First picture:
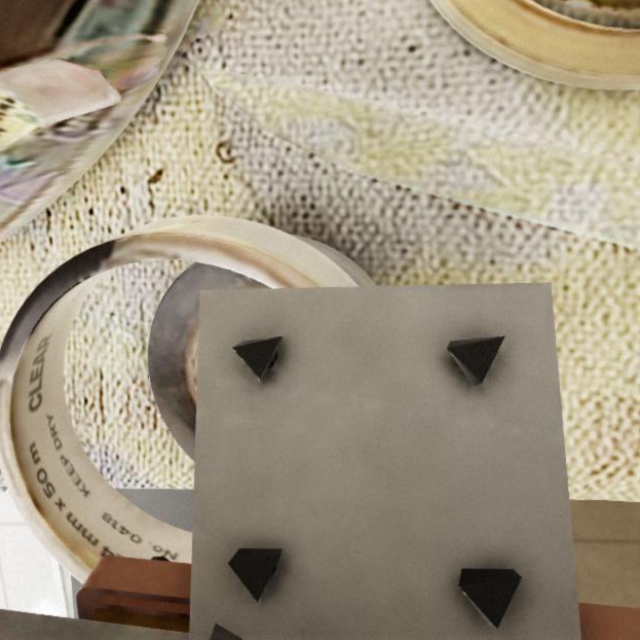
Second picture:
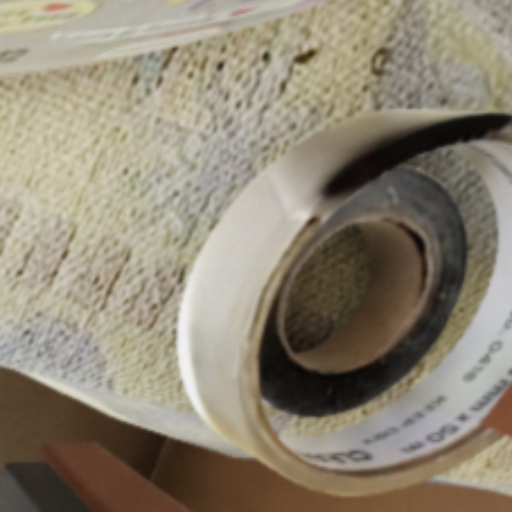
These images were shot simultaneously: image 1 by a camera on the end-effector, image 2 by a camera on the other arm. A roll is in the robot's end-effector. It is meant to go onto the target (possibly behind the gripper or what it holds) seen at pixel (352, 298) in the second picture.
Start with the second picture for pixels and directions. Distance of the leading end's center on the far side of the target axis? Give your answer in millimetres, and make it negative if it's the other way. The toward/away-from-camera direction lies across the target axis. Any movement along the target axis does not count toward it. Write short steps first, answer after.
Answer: The second picture: leading end at (345, 296), target at (352, 298)
The first picture: leading end at (209, 390), target at (266, 373)
Let g be the gap along the axis, d the offset away from the second picture's camera, and s the offset downward in the second picture
s ≈ -0.1 mm
In the second picture it looks -1.9 mm out along the axis: 0.66 g + 0.75 d = -1.9
In the first picture it looks 11.7 mm out along the axis: 0.33 g - 0.6 d + 0.72 s = 11.7
Solving: g = 11.9 mm, d = -13.0 mm
Answer: -13.0
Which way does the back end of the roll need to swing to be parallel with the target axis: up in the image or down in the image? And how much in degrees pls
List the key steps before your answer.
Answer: Leading end at (345, 296)
20 mm back along its center line: (402, 312)
If it were straight, that would be at (403, 308)
The difference has a component of 4.8 px down in the image
At about 4.45 px/mm, that's 4.8 / 4.45 = 1.1 mm
Its back end leans asin(1.1 / 20) = 3° that way, so its leading end points up in the image
Answer: Up, 3 degrees
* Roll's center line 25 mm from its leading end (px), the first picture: (181, 430)
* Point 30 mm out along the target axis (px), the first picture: (242, 411)
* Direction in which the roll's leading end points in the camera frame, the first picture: [0.27, -0.18, 0.95]
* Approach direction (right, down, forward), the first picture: [0.28, -0.13, 0.95]
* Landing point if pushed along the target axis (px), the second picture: (314, 290)
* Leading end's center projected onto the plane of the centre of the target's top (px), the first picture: (220, 377)
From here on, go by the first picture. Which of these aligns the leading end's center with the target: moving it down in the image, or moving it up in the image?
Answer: Up
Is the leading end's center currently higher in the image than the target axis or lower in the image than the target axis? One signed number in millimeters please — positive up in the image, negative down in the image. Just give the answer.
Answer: -2.2
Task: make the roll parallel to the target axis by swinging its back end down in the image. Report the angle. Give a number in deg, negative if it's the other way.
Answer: -3
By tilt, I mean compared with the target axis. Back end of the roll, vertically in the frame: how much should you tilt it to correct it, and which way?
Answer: 3°, up
